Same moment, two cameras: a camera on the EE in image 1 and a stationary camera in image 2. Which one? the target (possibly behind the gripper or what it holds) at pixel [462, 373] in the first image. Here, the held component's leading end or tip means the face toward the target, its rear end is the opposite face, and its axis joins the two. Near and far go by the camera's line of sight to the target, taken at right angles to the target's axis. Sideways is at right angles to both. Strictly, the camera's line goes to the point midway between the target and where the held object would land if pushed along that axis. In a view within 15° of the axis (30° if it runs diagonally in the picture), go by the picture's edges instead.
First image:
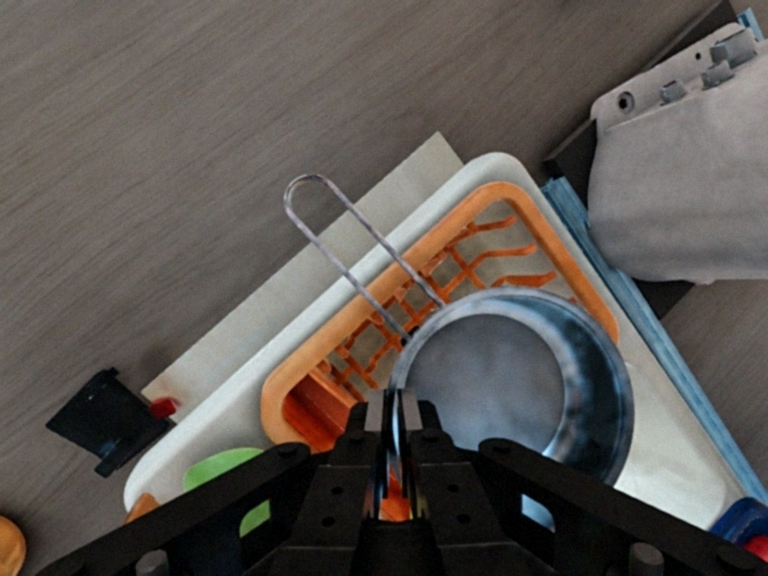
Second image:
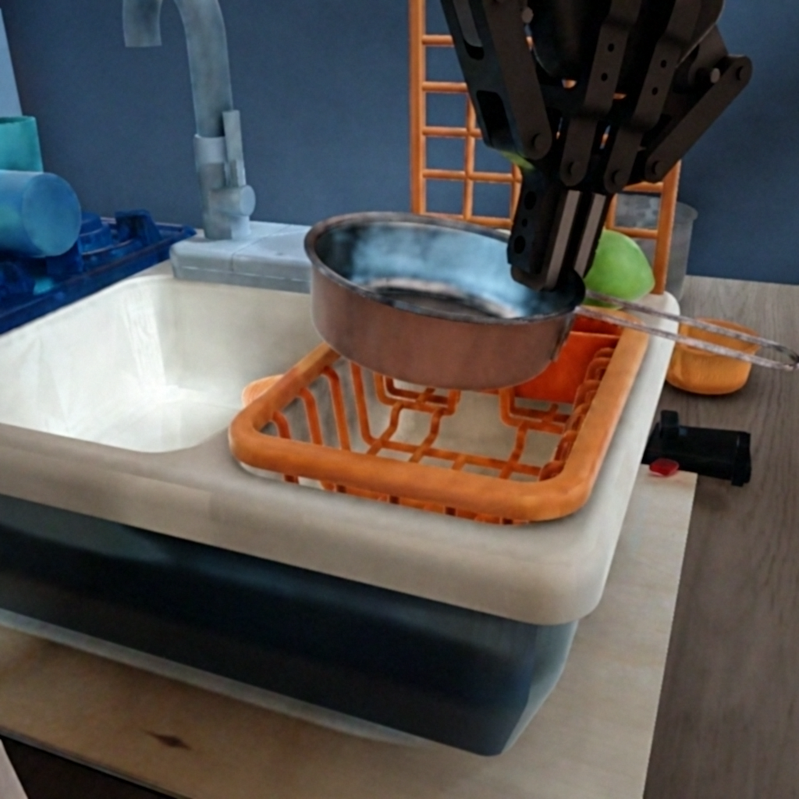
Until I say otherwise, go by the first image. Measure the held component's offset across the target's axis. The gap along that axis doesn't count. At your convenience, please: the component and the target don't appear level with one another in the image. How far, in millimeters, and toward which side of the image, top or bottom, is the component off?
Toward the bottom, 2 mm

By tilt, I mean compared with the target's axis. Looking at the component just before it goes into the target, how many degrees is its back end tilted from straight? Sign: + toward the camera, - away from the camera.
+10.7°

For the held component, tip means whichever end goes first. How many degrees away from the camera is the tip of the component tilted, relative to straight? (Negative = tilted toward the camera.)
10.7°

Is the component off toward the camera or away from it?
away

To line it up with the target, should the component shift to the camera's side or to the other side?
the camera's side

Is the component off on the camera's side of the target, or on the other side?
the other side
